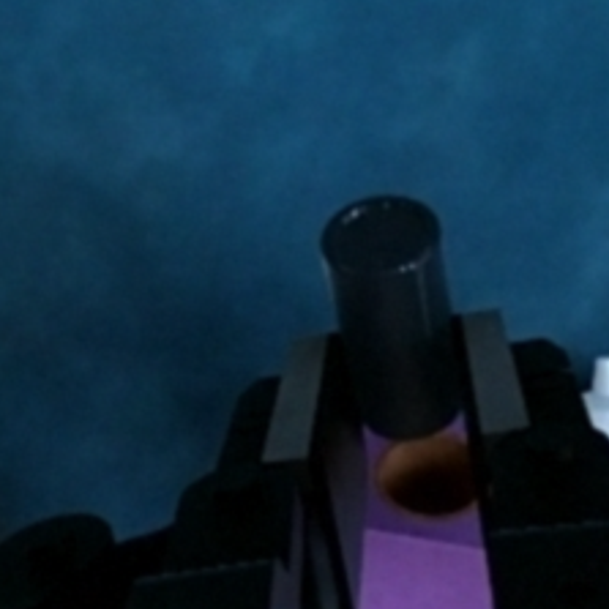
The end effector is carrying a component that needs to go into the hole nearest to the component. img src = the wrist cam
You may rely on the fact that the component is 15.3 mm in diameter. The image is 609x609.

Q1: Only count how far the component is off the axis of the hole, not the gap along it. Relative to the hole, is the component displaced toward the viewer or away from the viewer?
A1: Toward the viewer
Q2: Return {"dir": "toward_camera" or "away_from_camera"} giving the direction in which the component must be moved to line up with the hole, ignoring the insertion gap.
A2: {"dir": "away_from_camera"}
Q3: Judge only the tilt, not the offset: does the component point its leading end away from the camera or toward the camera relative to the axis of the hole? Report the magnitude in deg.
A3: away, 4°
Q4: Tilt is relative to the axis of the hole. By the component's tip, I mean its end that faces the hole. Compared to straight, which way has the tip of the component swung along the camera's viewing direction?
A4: Away from the camera
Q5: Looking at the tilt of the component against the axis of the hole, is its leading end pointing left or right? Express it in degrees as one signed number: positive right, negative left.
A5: 6
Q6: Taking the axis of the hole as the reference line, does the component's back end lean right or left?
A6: left
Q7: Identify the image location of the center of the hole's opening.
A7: x=433, y=473
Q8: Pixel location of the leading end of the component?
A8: x=409, y=399
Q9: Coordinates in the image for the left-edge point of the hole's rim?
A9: x=380, y=473
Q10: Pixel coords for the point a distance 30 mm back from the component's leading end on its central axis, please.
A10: x=381, y=241
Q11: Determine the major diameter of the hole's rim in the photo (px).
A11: 106 px
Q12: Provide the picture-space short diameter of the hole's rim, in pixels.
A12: 80 px
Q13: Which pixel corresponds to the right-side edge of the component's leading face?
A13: x=464, y=395
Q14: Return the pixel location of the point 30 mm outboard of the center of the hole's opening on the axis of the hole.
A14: x=434, y=327
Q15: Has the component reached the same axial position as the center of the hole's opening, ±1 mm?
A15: no
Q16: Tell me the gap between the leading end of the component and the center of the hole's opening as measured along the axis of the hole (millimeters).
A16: 19 mm
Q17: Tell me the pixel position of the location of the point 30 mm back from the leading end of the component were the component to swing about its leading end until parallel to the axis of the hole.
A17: x=408, y=229
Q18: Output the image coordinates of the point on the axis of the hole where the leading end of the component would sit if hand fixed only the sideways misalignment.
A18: x=433, y=384
